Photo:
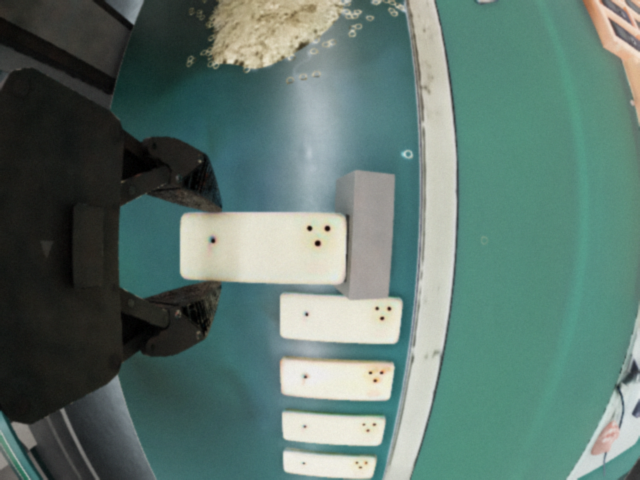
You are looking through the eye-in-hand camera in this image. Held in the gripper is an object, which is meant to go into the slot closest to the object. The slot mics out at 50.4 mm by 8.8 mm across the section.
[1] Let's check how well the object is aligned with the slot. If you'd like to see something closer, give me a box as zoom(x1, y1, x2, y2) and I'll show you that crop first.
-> zoom(140, 120, 420, 400)
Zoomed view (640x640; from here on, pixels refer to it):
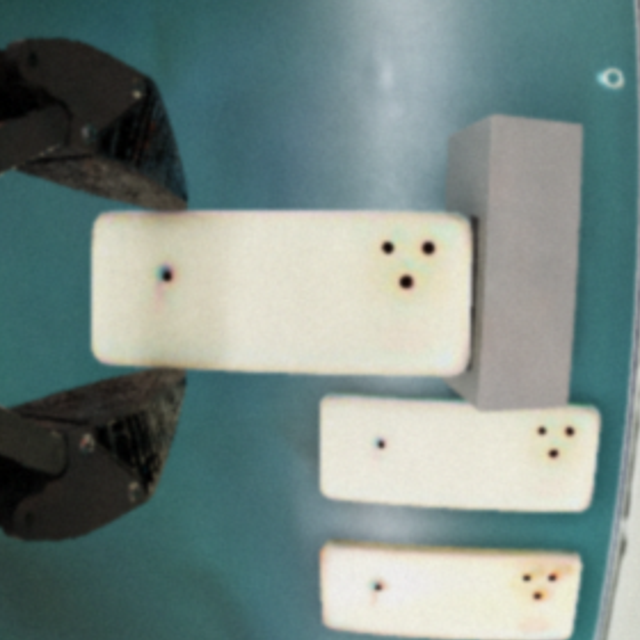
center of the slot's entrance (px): [471, 294]
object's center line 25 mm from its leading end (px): [388, 293]
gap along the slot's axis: 3 mm
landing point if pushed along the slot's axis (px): [478, 294]
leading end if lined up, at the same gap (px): [463, 294]
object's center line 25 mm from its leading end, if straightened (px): [390, 293]
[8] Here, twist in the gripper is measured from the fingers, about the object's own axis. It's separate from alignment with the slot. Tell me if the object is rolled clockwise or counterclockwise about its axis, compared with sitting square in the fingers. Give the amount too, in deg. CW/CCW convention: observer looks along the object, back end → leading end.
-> 0 deg
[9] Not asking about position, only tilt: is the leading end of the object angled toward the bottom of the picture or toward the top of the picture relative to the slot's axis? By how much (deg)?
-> 0 deg
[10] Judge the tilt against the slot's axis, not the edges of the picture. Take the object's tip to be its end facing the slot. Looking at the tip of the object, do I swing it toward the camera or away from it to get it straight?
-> Away
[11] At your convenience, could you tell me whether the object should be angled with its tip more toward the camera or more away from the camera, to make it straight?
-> Away
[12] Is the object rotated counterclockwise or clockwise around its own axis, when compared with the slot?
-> counterclockwise
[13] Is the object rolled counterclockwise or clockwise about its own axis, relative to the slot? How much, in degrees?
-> 5 deg counterclockwise
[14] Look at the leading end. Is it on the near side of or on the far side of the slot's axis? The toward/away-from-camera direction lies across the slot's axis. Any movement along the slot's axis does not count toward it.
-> near side
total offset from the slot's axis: 7 mm
